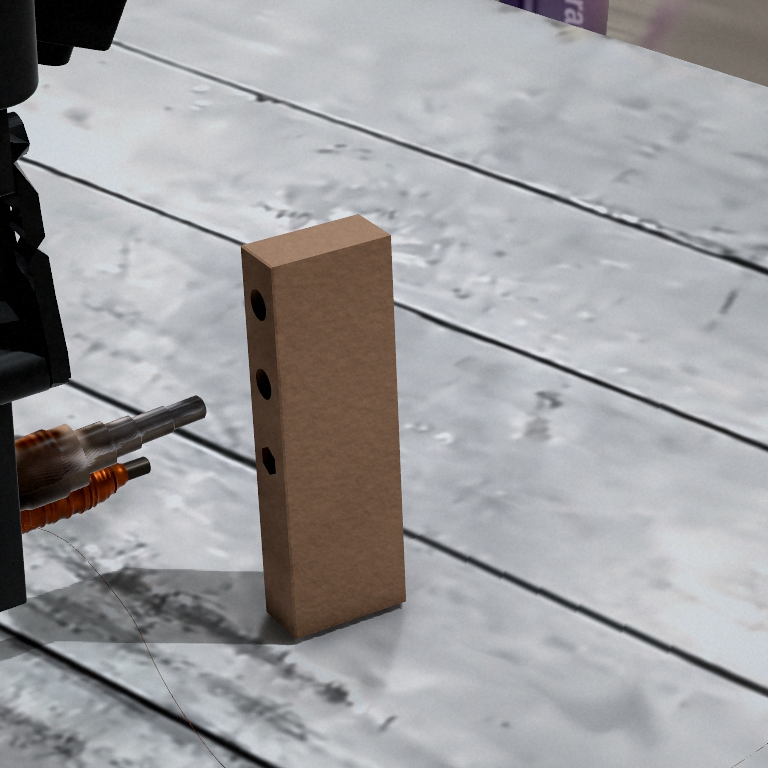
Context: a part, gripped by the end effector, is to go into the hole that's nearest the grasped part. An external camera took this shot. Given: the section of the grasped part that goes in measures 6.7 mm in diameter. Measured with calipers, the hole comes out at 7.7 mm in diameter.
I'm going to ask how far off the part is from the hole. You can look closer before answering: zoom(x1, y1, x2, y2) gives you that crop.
zoom(90, 260, 320, 490)
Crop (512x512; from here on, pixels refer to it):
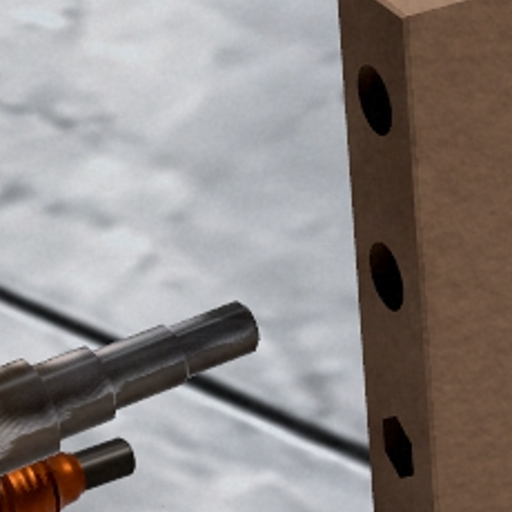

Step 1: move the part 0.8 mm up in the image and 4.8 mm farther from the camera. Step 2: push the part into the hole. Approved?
Not yet. That move goes the wrong way. Tilt the part's tail end 5° up in the image and 4° closer to the camera, pivoting on its leading end. Move the part 0.8 mm up in the image and 4.8 mm closer to the camera. Then guide it straight in.

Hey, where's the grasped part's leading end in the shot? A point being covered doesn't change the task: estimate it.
(250, 324)

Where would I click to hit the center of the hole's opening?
(386, 276)

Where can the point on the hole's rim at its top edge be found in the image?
(376, 241)

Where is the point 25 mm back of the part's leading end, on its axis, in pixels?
(35, 407)

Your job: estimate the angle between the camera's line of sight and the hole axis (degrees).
67°

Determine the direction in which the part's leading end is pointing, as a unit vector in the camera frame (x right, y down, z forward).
[0.87, -0.34, 0.37]

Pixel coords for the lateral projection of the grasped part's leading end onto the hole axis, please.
(264, 312)

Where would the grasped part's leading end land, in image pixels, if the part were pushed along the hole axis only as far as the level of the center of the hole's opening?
(371, 288)
